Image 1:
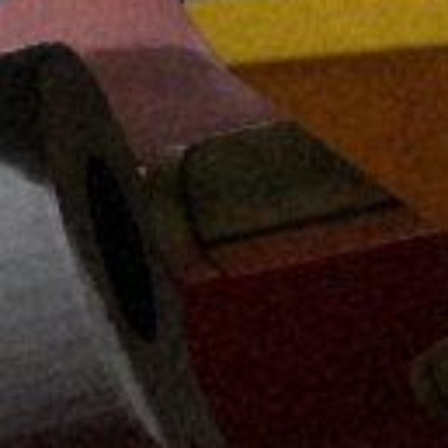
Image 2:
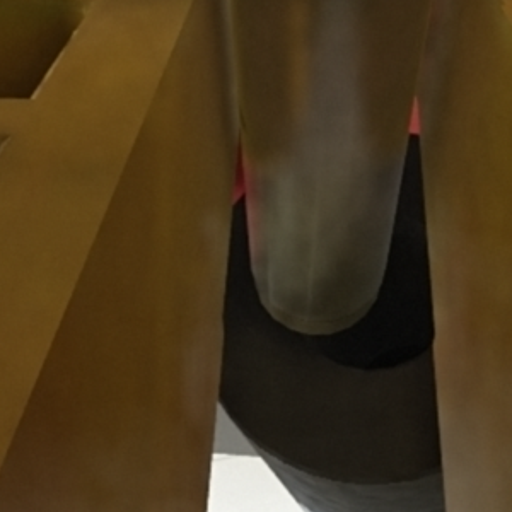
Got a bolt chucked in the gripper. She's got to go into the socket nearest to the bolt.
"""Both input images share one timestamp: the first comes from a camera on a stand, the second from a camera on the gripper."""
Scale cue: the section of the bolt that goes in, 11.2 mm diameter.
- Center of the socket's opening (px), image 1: [122, 249]
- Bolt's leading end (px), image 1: [171, 217]
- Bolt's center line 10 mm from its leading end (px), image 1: [294, 189]
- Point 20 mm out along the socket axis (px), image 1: [381, 181]
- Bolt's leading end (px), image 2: [317, 276]
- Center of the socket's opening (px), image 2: [372, 286]
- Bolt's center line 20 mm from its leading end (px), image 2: [322, 160]
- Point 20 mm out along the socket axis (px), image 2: [335, 173]
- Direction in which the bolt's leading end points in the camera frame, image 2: [-0.02, 0.58, 0.81]
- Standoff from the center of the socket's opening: 3.4 mm
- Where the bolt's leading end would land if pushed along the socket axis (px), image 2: [324, 292]
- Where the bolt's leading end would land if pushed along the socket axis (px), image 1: [127, 228]
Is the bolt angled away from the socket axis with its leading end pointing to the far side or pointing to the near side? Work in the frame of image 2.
Far side
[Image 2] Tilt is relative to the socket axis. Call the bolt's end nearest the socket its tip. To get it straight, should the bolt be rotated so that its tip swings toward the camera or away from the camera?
Toward the camera
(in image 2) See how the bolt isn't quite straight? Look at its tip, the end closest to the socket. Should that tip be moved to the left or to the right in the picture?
Right
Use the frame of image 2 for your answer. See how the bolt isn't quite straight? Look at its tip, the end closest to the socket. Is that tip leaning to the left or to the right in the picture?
Left
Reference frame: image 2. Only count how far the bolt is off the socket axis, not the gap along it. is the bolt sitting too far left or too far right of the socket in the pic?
too far left
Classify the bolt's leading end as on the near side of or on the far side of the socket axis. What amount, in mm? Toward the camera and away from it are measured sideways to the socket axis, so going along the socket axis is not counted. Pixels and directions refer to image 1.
4.1 mm to the far side
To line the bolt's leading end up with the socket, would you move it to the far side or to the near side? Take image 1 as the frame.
Near side
